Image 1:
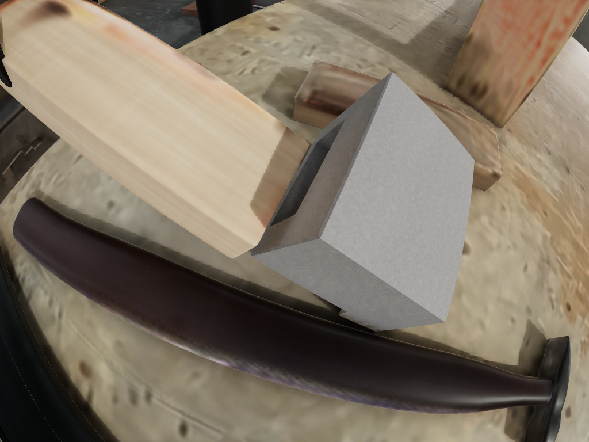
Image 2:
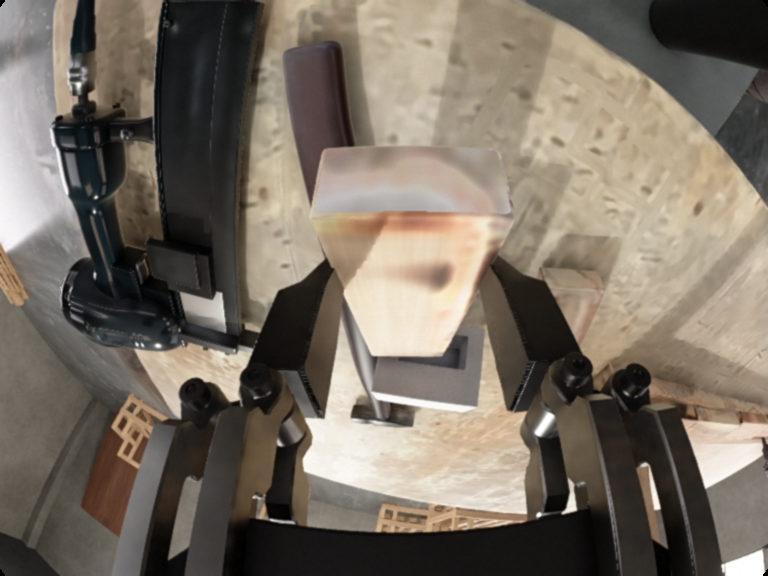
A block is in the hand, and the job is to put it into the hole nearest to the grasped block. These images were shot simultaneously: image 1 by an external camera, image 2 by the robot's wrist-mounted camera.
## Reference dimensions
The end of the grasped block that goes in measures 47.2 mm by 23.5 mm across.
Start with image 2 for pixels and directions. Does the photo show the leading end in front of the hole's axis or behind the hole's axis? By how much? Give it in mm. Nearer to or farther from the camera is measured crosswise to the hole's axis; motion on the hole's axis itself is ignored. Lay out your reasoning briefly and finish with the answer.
Image 2: leading end at x=407, y=339, hole at x=432, y=348
Image 1: leading end at x=272, y=200, hole at x=308, y=170
Let g be the gap along the axis, d the offset away from image 2's camera, and s the offset to the right in image 2
s ≈ -18.4 mm
In image 2 it looks 0.0 mm out along the axis: 0.26 g + 0.95 d + 0.15 s = 0.0
In image 1 it looks 4.3 mm out along the axis: 0.98 g + 0.18 d + 0.11 s = 4.3
Solving: g = 6.2 mm, d = 1.2 mm
So: Behind, 1.2 mm
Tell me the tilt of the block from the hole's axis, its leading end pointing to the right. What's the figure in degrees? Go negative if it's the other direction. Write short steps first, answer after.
Leading end at x=407, y=339
50 mm back along its center line: x=408, y=317
If it were straight, that would be at x=408, y=313
The difference has a component of 0.7 px to the right
At about 1.89 px/mm, that's 0.7 / 1.89 = 0.4 mm
Its tail end leans asin(0.4 / 50) = 0° that way
So: 0
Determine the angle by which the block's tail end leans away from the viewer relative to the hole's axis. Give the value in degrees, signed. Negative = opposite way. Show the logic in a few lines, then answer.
Leading end at x=407, y=339
50 mm back along its center line: x=408, y=317
If it were straight, that would be at x=408, y=313
The difference has a component of 3.0 px toward the viewer
At about 1.78 px/mm, that's 3.0 / 1.78 = 1.7 mm
Its tail end leans asin(1.7 / 50) = 2° that way, so its leading end points away from the viewer
So: -2
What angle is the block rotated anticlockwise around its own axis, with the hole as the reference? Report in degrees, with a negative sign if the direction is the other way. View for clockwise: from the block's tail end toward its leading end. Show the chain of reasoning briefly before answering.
Across its leading end, its midline runs from x=372, y=339 to x=442, y=339
Matched to the hole, that would run from x=372, y=334 to x=441, y=344
So it's rolled about 9° anticlockwise
So: 9
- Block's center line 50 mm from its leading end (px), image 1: x=160, y=121
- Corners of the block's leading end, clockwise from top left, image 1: x=282, y=169, x=311, y=143, x=257, y=247, x=232, y=260
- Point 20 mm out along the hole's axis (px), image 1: x=266, y=141
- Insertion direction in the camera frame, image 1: [0.80, 0.54, 0.27]
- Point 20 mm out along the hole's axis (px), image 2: x=435, y=340
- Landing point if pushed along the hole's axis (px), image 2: x=407, y=342
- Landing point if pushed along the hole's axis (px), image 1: x=286, y=209
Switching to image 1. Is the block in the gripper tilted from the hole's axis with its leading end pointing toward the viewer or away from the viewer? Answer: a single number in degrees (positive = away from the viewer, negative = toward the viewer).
2
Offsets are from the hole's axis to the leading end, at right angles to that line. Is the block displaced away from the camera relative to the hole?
No
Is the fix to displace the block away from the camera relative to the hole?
Yes
